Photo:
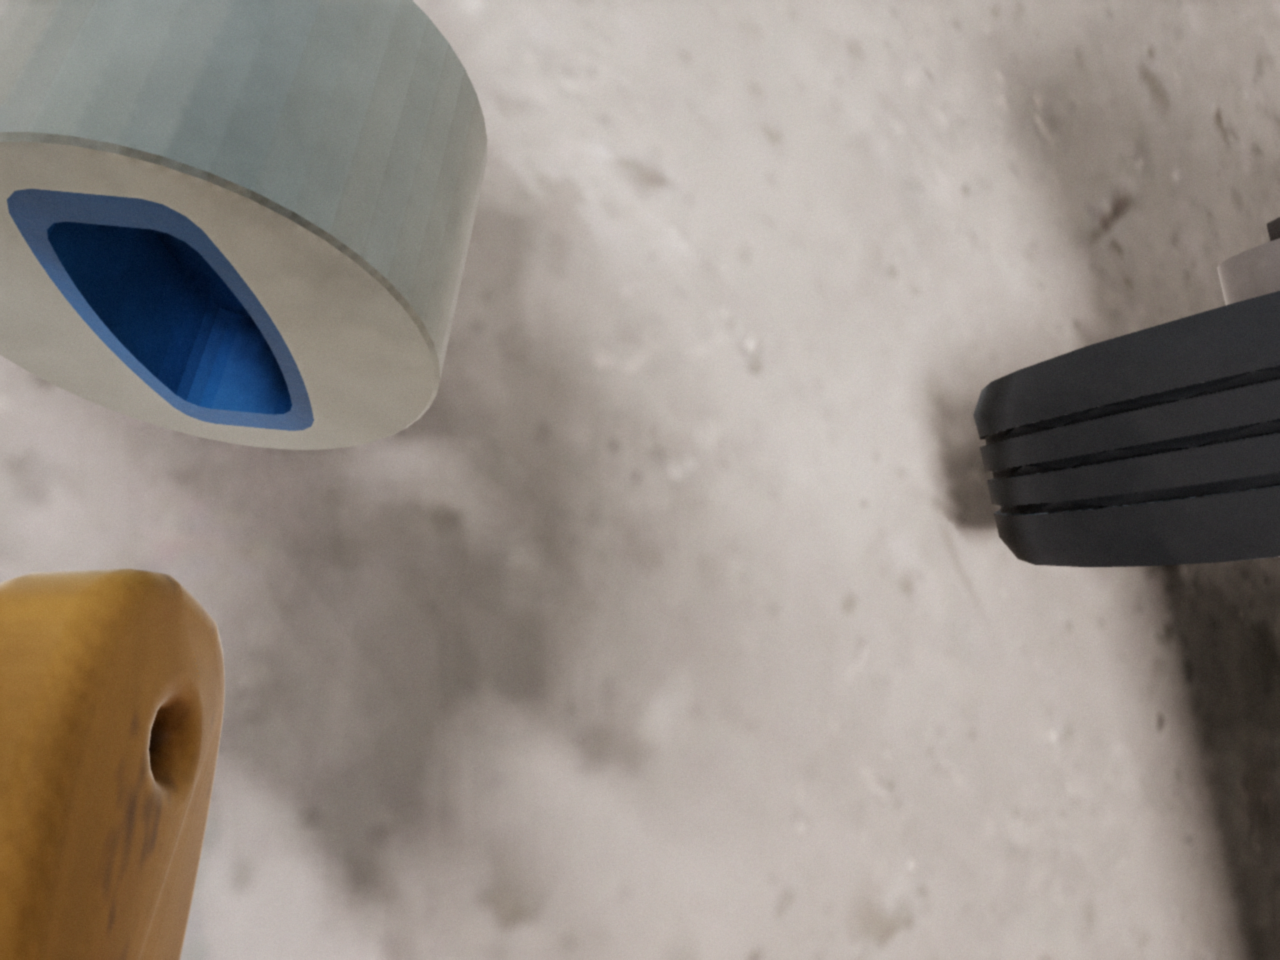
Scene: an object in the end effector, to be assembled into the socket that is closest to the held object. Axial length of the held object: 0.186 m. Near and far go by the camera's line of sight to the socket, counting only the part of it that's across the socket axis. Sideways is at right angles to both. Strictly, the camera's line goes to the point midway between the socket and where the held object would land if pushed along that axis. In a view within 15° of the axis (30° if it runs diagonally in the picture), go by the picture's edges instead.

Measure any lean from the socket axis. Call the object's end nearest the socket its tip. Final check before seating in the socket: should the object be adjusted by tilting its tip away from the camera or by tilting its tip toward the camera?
It should be adjusted by tilting its tip 9° toward the camera.

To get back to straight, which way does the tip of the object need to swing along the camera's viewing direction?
Toward the camera

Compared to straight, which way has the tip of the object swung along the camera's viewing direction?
Away from the camera

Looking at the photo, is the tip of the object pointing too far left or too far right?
It's pointing too far left.

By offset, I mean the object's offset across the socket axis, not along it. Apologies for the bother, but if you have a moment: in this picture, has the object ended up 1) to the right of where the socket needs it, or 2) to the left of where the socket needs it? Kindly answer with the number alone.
1
